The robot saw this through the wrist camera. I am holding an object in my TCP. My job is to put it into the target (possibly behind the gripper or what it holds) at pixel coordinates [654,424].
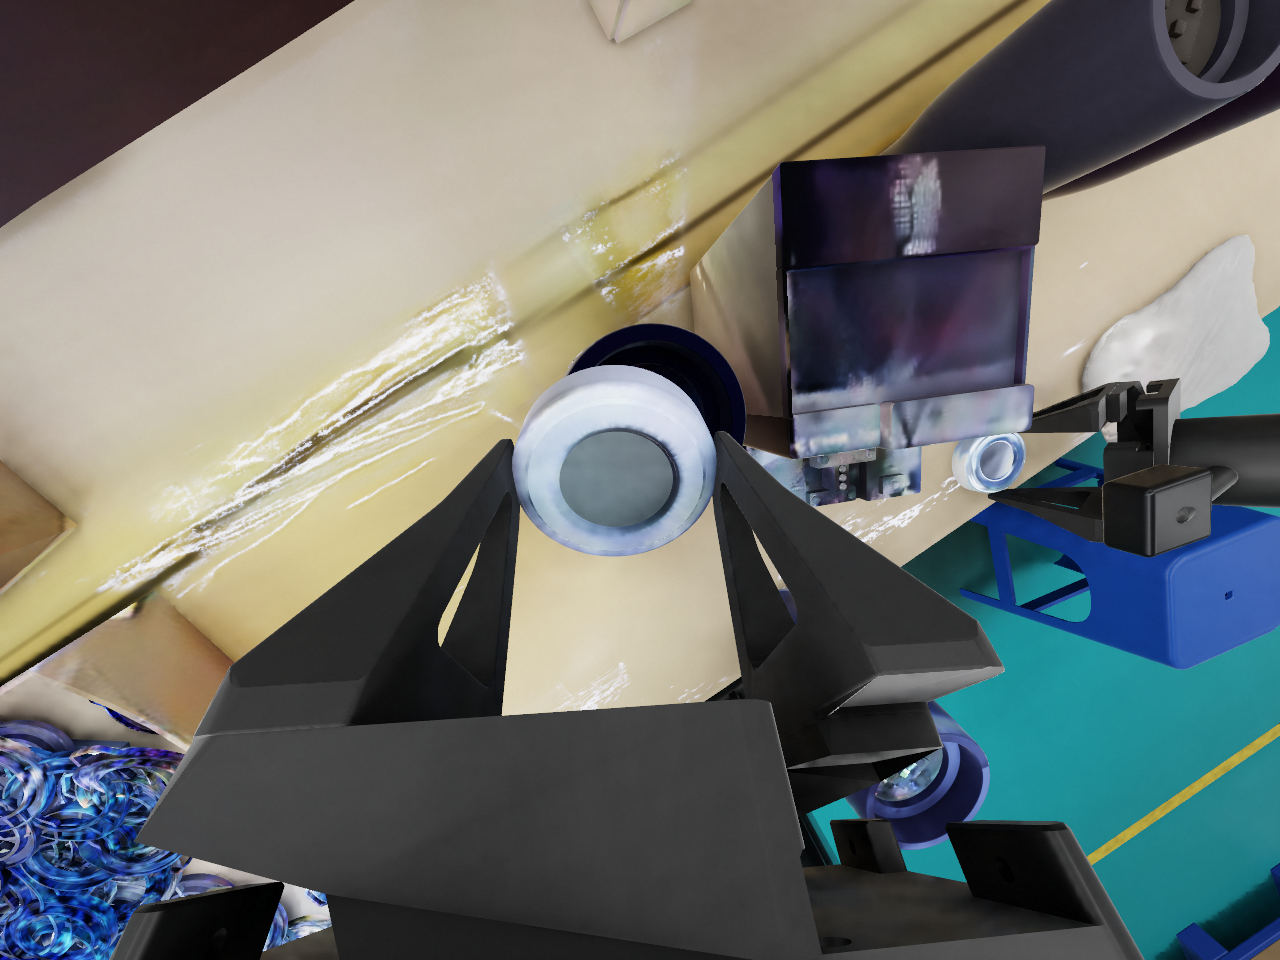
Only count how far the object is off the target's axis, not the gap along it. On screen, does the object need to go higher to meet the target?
Yes

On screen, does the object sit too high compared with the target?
No

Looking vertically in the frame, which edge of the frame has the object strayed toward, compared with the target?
The bottom edge

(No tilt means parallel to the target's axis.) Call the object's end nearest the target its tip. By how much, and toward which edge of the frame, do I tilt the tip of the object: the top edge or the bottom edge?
22° toward the bottom edge

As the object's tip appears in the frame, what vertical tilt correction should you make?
Tip tilted down

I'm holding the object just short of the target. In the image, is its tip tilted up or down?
Up

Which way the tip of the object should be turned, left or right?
It should be turned to the left.

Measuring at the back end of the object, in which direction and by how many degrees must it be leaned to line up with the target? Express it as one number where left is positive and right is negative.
-3°

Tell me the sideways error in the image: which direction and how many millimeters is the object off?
Left, 17 mm

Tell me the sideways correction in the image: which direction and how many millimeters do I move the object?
Right, 17 mm

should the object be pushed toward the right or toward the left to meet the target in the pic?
toward the right
